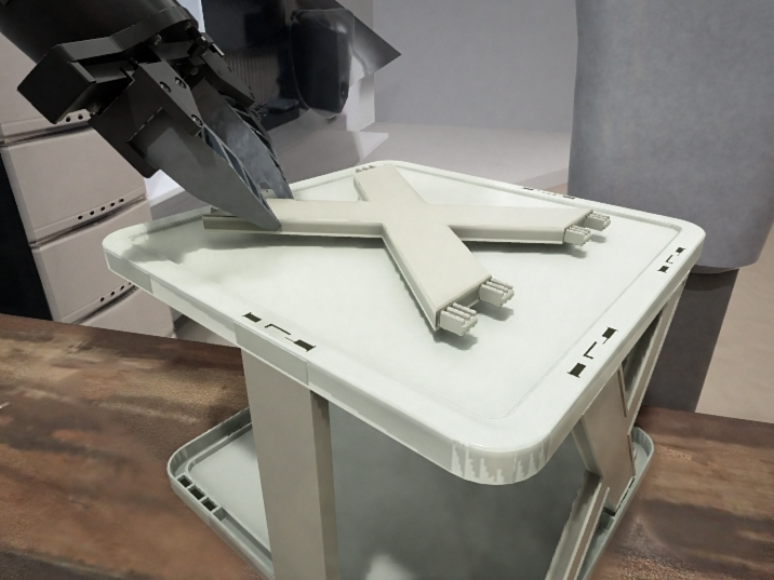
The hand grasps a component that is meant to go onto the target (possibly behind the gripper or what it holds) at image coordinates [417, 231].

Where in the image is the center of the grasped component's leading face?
[405, 227]

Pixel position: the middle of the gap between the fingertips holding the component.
[286, 217]

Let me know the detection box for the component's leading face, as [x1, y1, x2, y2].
[193, 172, 609, 341]

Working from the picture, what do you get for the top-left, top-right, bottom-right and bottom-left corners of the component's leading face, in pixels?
[193, 226], [380, 172], [609, 228], [458, 341]

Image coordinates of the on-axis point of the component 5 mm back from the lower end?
[406, 218]

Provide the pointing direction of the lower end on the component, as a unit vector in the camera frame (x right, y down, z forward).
[-0.02, 0.90, 0.43]

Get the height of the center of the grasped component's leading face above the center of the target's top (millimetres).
5

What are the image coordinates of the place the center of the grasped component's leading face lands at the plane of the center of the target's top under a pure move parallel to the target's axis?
[405, 235]

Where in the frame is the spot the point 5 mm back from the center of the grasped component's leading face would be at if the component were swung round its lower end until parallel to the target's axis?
[405, 218]

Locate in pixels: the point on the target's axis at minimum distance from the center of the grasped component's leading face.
[417, 222]

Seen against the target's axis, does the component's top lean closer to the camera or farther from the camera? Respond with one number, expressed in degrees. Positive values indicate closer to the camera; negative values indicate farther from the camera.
0

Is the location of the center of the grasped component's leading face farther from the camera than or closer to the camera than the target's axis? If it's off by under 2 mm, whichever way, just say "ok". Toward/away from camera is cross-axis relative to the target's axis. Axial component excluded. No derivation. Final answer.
Closer

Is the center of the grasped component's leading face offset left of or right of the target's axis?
Left

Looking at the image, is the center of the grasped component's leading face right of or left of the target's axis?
Left
